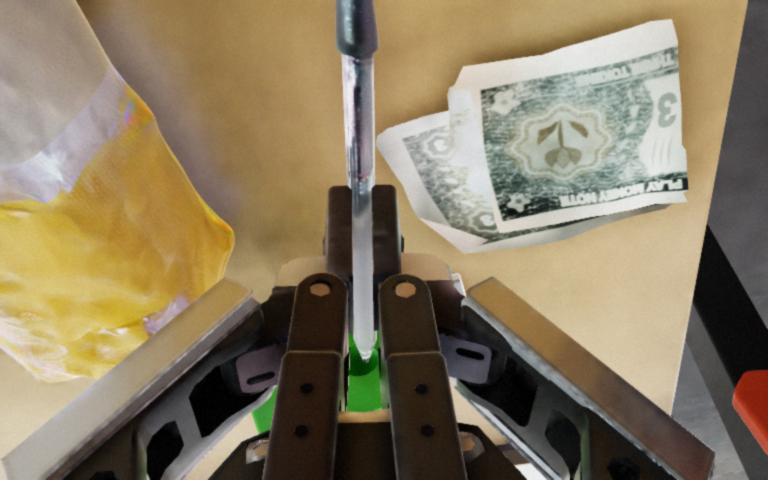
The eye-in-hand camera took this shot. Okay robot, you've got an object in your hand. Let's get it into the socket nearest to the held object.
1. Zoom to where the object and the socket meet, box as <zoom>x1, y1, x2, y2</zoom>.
<zoom>310, 330, 430, 450</zoom>
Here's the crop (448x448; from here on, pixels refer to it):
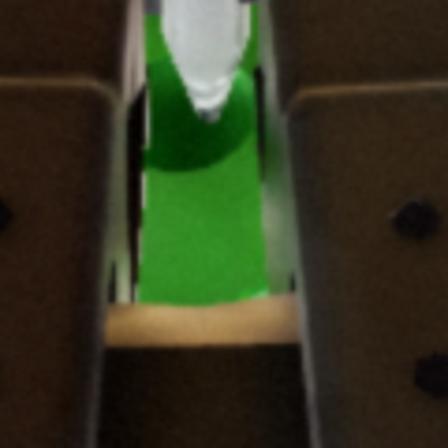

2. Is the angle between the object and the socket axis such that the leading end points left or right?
left

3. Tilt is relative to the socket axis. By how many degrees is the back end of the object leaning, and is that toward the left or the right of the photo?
8°, toward the right.

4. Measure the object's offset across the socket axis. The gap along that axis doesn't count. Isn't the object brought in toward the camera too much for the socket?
Yes

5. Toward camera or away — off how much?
3.0 mm toward the camera.

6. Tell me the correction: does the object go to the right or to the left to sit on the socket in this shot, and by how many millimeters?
To the left, 2.0 millimeters

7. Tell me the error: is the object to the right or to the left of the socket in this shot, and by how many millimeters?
To the right, 2.0 millimeters

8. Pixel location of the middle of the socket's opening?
(186, 111)

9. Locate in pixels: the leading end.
(209, 113)

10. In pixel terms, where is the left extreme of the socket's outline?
(115, 130)

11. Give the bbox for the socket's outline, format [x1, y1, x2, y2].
[113, 52, 258, 172]

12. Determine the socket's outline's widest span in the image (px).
147 px

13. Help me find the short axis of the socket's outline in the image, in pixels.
118 px

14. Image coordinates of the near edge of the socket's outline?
(201, 170)

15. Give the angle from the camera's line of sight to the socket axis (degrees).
36 degrees

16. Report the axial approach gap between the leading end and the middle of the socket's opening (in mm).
2.8 mm

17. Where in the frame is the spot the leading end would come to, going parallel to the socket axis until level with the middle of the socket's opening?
(213, 130)

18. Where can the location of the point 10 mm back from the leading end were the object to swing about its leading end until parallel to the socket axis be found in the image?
(193, 50)
